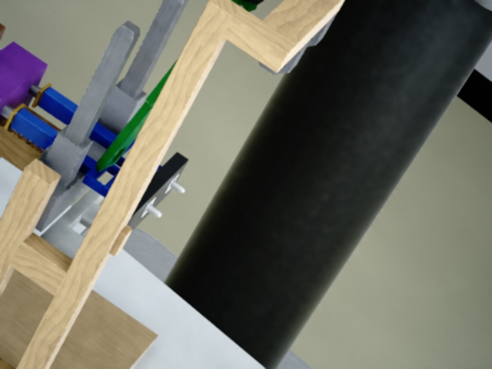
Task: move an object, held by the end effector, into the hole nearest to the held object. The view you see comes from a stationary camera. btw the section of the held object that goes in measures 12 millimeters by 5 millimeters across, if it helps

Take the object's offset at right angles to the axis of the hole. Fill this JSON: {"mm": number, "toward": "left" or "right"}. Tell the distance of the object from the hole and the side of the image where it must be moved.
{"mm": 4.0, "toward": "right"}
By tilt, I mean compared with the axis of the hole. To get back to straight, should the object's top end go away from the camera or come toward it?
Away
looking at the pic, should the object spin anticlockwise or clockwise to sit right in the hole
anticlockwise
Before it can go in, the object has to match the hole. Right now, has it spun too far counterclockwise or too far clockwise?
clockwise
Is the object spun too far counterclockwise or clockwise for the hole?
Clockwise
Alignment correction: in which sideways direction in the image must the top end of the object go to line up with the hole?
Left
